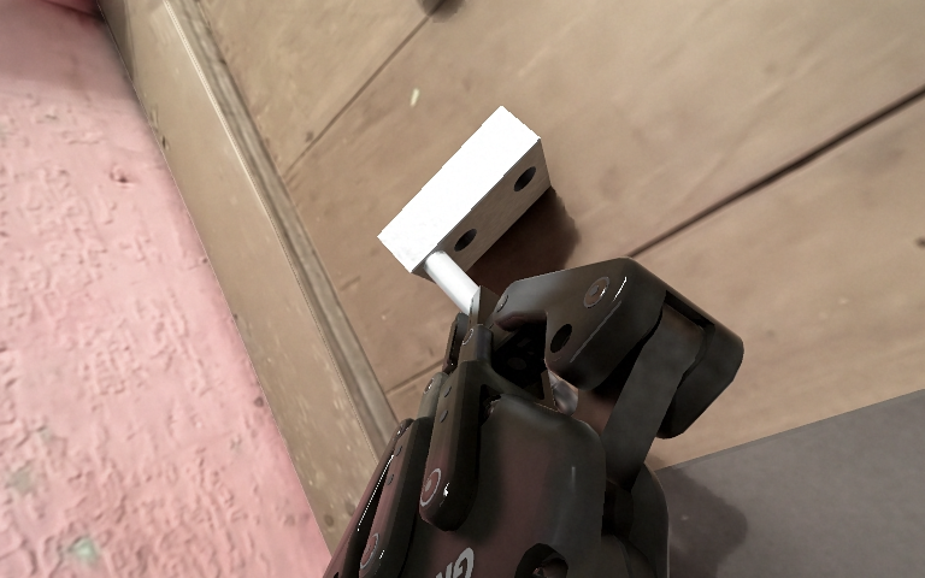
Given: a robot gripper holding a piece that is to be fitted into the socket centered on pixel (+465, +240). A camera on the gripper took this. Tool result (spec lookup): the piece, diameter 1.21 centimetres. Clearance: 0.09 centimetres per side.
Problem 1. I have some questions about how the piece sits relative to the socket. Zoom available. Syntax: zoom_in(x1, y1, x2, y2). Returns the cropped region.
zoom_in(350, 190, 480, 320)
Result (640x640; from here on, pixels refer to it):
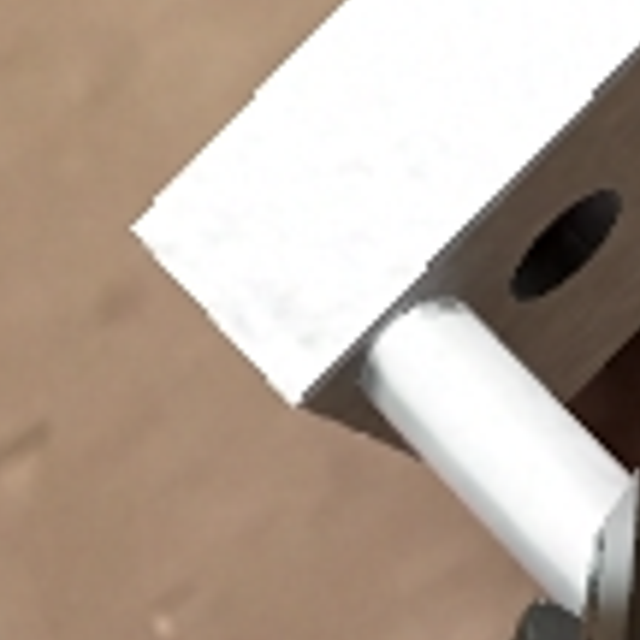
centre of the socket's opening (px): [566, 245]
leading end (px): [412, 347]
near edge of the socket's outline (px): [549, 223]
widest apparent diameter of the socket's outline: 147 px
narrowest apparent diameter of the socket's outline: 53 px
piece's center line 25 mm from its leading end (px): [588, 534]
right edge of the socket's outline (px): [619, 193]
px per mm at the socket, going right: 10.5
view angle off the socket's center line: 69 deg
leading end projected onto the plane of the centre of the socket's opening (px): [407, 343]
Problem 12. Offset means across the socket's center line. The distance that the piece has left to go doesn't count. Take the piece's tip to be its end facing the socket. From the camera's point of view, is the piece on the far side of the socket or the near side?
The near side
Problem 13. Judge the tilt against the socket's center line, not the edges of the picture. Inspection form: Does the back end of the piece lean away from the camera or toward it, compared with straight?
The back end leans 5° toward the camera.
